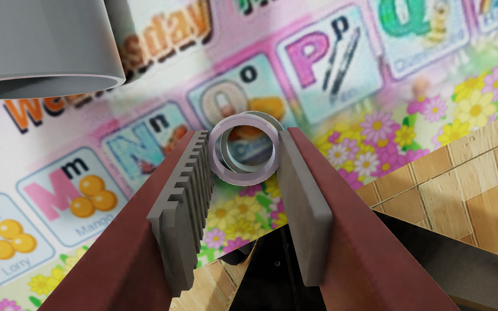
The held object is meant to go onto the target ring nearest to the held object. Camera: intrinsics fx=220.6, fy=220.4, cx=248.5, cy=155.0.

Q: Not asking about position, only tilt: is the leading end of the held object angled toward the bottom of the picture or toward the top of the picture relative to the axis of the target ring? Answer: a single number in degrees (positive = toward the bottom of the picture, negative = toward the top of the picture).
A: -13

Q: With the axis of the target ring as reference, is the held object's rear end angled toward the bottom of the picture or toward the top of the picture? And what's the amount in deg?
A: 13 degrees down
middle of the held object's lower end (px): (244, 148)
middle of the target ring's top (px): (254, 145)
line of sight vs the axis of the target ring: 12 degrees
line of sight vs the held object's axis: 24 degrees

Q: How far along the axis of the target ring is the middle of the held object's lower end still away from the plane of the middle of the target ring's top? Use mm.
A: Unclear when looking along the axis: about 2 to 13 mm. A side view would settle it.
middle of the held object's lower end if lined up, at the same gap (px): (256, 148)
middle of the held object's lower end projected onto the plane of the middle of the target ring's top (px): (243, 145)
